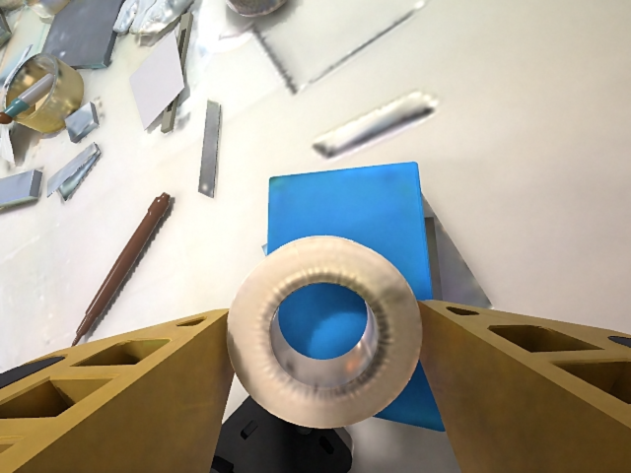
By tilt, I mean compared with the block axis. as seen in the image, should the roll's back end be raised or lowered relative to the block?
it should be raised.
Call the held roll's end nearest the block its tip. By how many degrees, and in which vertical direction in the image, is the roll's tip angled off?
12.2° up
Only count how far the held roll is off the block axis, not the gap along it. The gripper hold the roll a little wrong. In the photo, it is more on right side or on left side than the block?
Left side
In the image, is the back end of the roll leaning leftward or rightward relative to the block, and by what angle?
Rightward, 13.5°
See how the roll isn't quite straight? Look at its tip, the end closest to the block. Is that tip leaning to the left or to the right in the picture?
Left
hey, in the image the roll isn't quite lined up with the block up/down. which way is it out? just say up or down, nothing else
down
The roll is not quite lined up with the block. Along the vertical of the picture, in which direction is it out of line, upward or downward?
Downward
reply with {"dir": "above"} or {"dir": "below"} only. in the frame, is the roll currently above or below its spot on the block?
{"dir": "below"}
